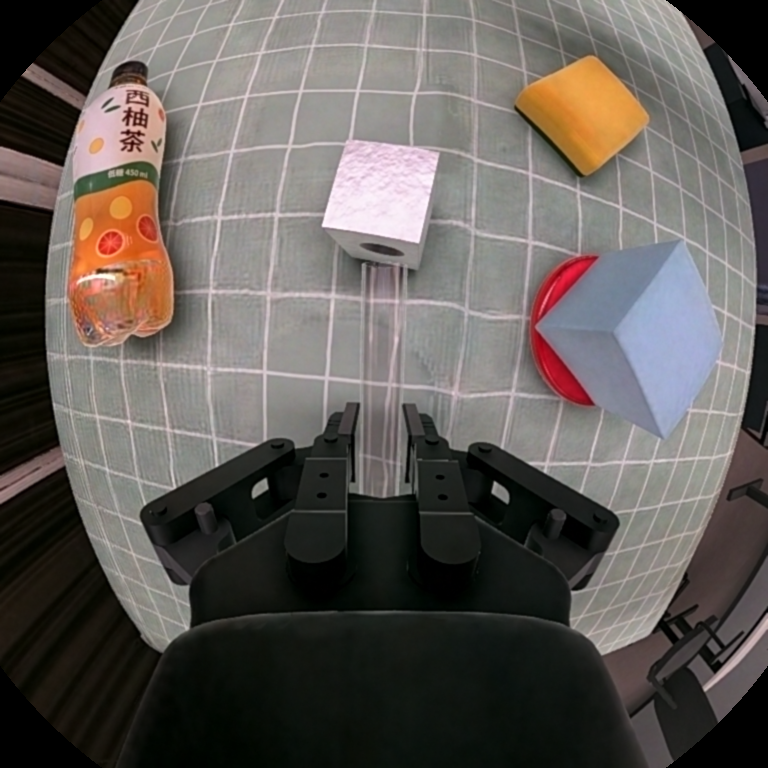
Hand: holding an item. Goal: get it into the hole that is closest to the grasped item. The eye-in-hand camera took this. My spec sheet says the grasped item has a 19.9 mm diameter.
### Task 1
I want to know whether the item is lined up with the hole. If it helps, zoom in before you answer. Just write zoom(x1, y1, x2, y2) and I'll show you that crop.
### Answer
zoom(270, 190, 500, 420)
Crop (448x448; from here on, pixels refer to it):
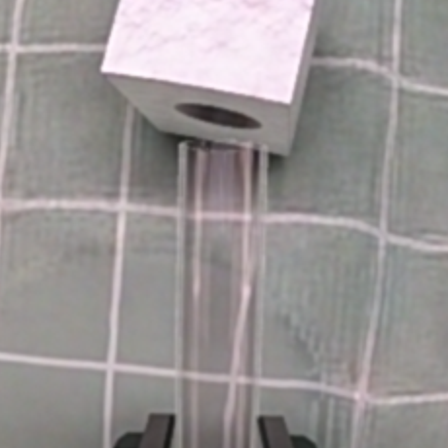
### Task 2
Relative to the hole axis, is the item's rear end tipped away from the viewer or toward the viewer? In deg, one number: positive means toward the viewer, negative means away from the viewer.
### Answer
-0.7
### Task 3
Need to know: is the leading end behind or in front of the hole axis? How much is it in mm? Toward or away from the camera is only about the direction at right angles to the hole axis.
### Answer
Can't tell exactly from this view: probably between 10.0 mm in front and 0.0 mm. A closer look or another angle would help.
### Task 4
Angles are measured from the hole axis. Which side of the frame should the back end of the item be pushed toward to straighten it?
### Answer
Left
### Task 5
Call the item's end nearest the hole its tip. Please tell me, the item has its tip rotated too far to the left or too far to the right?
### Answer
Too far to the left.
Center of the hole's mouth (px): (218, 116)
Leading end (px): (223, 145)
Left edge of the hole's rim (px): (174, 107)
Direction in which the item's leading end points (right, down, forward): [0.03, -0.98, -0.22]
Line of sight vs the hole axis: 78.5°
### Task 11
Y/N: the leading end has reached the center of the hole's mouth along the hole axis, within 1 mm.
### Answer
No
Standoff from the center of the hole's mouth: 6.7 mm
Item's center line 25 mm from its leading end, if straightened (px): (199, 250)
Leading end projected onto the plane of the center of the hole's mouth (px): (230, 117)
